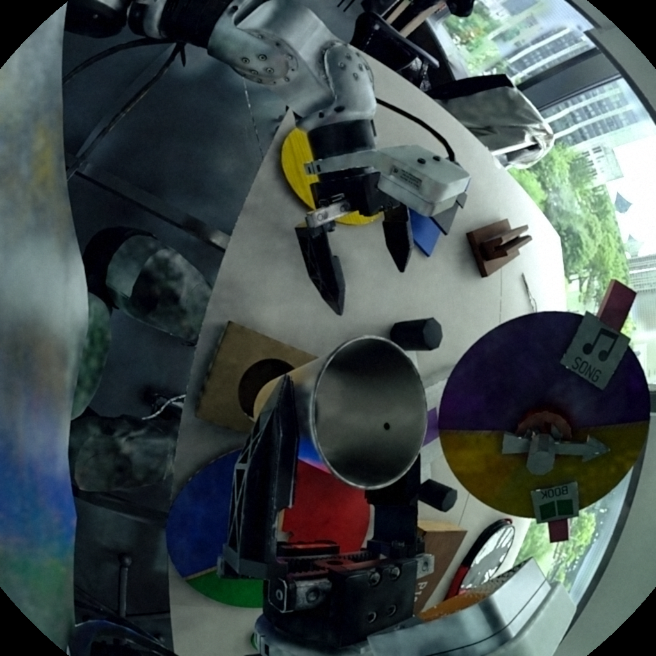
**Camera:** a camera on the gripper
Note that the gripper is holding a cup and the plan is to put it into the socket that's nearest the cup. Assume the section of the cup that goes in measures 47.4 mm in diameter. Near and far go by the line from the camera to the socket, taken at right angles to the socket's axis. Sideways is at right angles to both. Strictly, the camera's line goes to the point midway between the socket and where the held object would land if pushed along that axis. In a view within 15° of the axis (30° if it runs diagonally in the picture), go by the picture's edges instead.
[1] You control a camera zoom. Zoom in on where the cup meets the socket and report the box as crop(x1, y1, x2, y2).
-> crop(220, 330, 430, 540)
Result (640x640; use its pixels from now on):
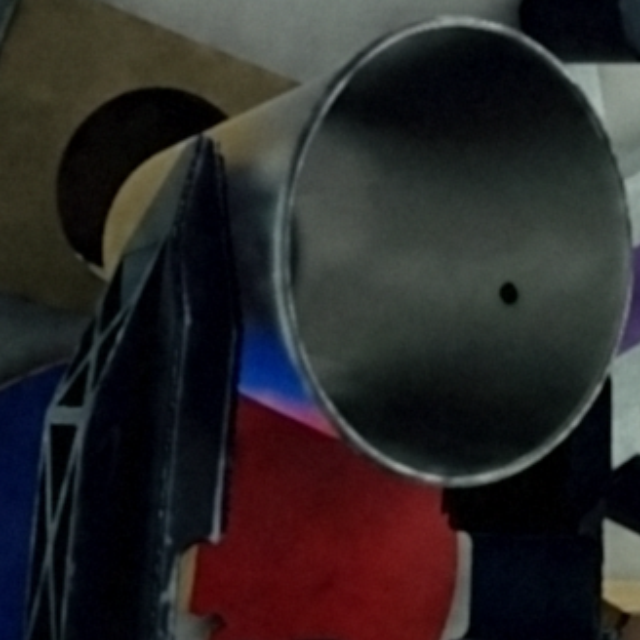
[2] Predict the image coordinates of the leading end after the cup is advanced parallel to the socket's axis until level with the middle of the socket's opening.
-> (153,218)
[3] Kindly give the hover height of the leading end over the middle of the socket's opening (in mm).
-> 38.5
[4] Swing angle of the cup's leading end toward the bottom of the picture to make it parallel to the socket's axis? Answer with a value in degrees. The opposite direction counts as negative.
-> -12.8
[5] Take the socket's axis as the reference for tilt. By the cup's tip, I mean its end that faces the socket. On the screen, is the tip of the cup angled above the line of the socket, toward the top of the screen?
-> No
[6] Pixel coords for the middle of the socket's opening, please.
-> (158,190)
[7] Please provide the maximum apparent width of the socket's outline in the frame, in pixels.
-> 206
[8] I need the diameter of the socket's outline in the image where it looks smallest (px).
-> 197
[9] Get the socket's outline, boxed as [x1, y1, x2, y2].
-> [56, 87, 254, 291]
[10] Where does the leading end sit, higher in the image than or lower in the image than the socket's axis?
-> Lower
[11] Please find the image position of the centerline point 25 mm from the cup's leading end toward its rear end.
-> (265,252)
